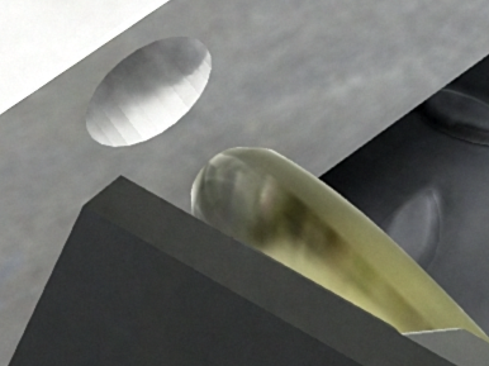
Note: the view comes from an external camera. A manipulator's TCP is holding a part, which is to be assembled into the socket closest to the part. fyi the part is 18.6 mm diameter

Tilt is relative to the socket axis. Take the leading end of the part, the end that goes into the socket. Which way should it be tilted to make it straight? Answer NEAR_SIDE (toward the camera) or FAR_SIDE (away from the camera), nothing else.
NEAR_SIDE
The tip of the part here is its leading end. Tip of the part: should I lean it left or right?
Right.
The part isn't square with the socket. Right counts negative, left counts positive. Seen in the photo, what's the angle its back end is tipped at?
-7°
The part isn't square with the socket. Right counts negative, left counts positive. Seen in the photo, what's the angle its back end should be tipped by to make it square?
7°
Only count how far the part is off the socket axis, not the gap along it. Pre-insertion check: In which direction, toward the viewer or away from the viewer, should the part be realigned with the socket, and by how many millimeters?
Toward the viewer, 4.7 mm
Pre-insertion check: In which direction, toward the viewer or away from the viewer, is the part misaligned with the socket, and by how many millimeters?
Away from the viewer, 4.7 mm
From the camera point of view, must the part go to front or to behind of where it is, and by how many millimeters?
To front, 4.7 mm
